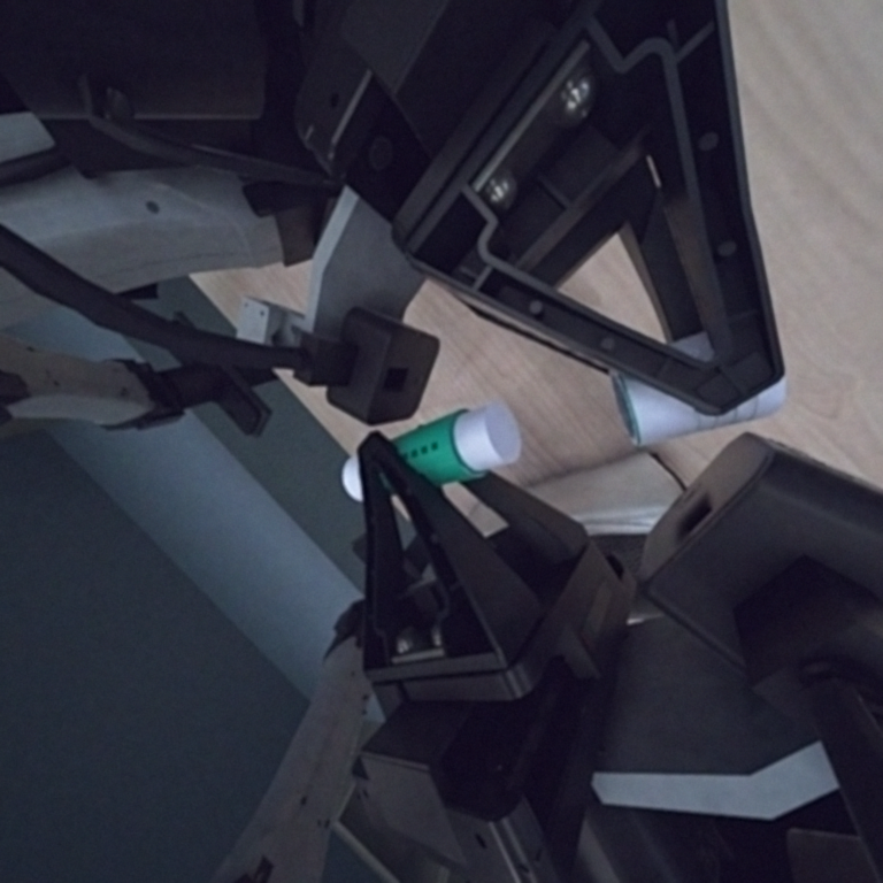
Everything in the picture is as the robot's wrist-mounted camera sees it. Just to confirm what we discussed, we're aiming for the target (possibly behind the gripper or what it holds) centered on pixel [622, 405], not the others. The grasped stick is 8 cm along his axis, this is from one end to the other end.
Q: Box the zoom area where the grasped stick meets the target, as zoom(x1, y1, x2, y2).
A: zoom(320, 180, 770, 630)
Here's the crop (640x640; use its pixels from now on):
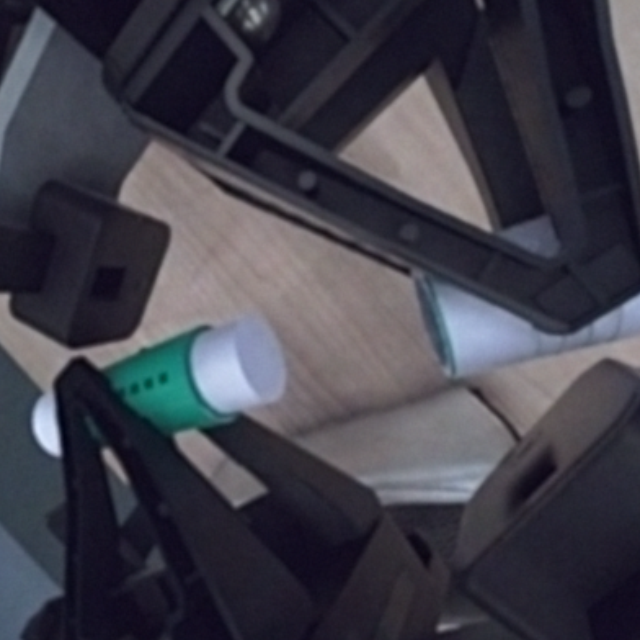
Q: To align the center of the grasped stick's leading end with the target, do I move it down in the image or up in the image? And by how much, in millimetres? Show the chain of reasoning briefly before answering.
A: Leading end at x=262, y=357, target at x=430, y=320
Gap along the axis ≈ 33.2 mm
Pushed straight in, it lands at x=432, y=305
Its miss has a component of 13.6 px up in the image
Scale that way ≈ 5.13 px/mm
Offset = 13.6 / 5.13 = 2.7 mm
So: down, 2.7 mm
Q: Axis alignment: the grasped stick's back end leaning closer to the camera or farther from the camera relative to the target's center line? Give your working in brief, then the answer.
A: If it were straight, the grasped stick would be seen about 104° from end-on
It's seen about 118° from end-on
Its back end leans 118 - 104 = 14° farther from the camera, so its leading end points closer to the camera
So: farther
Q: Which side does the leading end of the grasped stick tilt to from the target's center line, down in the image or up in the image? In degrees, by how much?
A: up, 1°
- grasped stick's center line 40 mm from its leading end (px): x=140, y=397
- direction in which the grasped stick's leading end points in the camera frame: [0.72, -0.26, -0.65]
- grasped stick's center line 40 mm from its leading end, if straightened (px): x=116, y=401
